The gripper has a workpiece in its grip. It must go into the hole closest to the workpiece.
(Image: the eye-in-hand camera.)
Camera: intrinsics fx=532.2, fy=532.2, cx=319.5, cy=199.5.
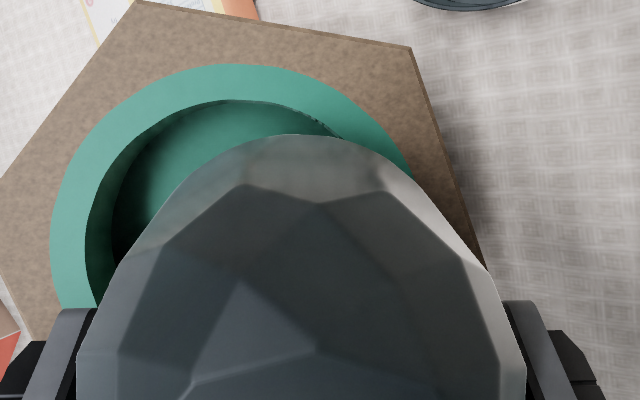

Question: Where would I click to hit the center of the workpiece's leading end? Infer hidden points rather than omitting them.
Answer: (299, 289)
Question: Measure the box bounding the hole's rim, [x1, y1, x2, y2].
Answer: [85, 99, 395, 399]
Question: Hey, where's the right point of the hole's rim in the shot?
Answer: (393, 276)
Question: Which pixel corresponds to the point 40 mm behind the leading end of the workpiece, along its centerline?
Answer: (302, 391)
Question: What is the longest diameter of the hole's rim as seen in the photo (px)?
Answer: 311 px
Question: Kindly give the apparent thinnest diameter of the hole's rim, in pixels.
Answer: 299 px
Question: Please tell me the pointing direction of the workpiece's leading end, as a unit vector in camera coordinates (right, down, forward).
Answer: [-0.05, -0.26, 0.96]
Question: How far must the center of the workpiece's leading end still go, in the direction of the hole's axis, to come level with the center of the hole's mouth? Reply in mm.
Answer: Can't tell exactly from nearly end-on: about 8 to 22 mm. A look from the side would settle it.
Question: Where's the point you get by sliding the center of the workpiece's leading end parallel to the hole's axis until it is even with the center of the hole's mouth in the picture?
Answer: (299, 275)
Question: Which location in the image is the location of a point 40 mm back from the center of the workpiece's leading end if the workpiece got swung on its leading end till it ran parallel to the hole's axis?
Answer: (303, 363)
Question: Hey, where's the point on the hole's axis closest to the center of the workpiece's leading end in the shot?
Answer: (238, 267)
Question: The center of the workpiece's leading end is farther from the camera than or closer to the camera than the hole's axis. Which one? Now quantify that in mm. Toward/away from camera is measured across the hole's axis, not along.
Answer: farther, 3.2 mm
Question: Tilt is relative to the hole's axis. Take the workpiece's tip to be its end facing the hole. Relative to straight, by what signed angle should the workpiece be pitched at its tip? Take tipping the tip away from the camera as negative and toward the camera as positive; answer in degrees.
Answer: -7°
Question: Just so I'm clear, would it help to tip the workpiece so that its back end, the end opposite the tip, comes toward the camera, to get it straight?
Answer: Yes
